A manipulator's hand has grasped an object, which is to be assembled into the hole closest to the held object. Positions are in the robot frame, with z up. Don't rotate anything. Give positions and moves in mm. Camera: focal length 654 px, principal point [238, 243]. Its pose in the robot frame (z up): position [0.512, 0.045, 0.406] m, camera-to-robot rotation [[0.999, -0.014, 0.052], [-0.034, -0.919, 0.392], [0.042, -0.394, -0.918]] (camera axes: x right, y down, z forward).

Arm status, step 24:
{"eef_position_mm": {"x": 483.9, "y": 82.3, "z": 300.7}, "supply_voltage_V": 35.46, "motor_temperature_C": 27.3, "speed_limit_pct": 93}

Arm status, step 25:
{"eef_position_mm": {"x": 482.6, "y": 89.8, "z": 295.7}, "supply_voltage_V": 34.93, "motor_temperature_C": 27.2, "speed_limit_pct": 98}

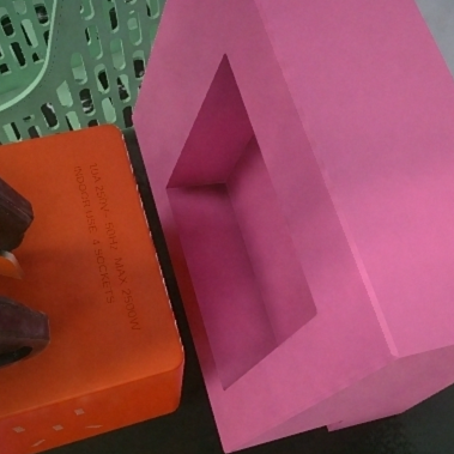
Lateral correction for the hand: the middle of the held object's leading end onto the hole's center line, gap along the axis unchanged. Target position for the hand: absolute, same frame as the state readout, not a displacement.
{"x": 488.6, "y": 90.7, "z": 316.0}
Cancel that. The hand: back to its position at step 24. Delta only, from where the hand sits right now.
{"x": 1.3, "y": -7.5, "z": 5.0}
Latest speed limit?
98%
